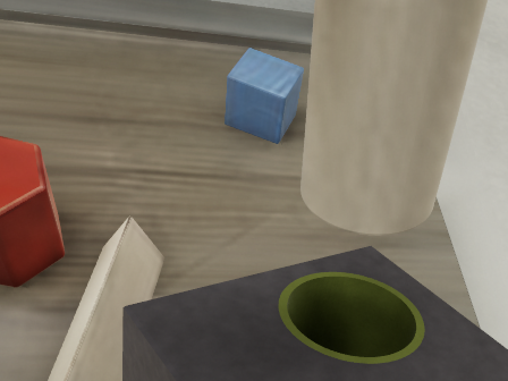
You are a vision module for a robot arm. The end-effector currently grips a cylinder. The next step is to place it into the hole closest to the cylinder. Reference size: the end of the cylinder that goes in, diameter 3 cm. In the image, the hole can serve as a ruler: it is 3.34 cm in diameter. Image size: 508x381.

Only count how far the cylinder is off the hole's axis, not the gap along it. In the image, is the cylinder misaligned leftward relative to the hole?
Yes
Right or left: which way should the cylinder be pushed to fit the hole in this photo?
It should be pushed to the right.
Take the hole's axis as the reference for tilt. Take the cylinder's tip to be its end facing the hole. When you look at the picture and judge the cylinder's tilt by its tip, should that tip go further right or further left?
The tip should go further left.
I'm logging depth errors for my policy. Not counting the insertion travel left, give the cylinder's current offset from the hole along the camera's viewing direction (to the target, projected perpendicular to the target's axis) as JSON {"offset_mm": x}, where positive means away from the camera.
{"offset_mm": -0.9}
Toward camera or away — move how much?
0.9 mm away from the camera.
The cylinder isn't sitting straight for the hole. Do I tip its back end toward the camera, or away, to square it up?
Away
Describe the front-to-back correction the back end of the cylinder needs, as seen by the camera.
Leaning away from the camera
